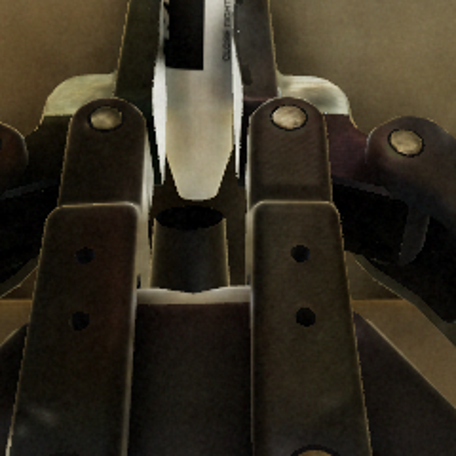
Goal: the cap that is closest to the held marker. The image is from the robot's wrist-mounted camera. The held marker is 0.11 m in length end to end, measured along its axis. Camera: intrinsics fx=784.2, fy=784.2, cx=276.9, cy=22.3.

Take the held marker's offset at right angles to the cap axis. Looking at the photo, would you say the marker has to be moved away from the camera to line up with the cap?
No

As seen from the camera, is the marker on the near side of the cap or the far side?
far

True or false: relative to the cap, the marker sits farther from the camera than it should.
True

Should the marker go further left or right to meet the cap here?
left

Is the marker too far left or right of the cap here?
right

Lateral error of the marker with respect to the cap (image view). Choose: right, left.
Right
